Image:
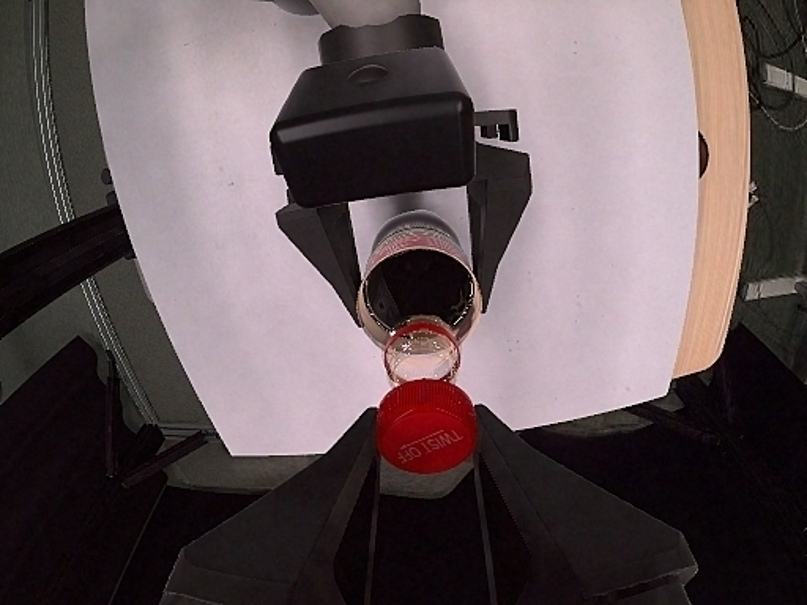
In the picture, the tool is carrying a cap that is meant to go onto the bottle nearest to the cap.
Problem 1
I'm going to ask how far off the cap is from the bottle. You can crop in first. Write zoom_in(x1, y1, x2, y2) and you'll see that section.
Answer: zoom_in(360, 290, 540, 470)
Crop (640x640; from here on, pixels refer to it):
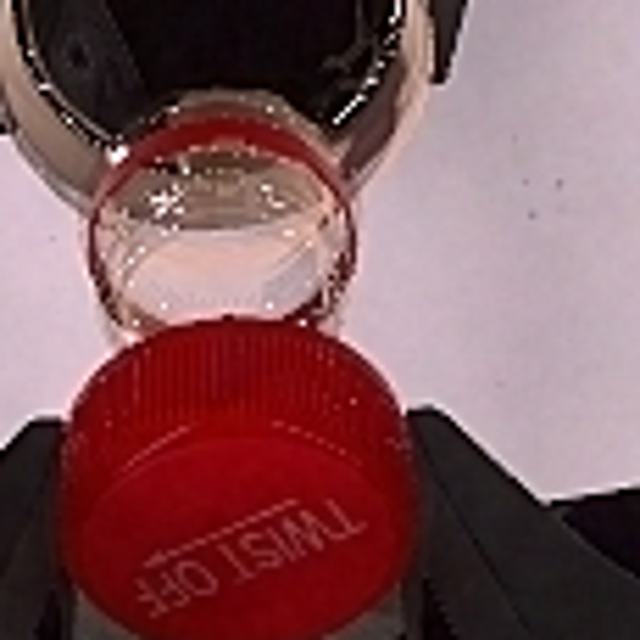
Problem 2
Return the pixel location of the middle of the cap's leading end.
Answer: [235, 448]
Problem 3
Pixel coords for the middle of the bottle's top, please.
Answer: [225, 318]
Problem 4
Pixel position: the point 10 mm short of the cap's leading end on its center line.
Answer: [237, 530]
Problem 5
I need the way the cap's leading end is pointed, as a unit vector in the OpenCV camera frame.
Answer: [0.02, -0.43, 0.90]
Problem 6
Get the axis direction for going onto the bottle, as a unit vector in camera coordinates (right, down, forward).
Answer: [0.01, -0.43, 0.90]
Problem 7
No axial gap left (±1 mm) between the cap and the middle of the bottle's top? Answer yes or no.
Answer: no
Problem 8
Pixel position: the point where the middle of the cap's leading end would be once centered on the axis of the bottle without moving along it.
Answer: [232, 484]
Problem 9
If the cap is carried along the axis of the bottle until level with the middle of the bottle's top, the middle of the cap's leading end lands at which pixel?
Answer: [226, 284]
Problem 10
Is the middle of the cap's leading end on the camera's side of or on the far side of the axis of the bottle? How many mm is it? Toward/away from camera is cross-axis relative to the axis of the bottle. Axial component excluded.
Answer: camera's side, 4.4 mm
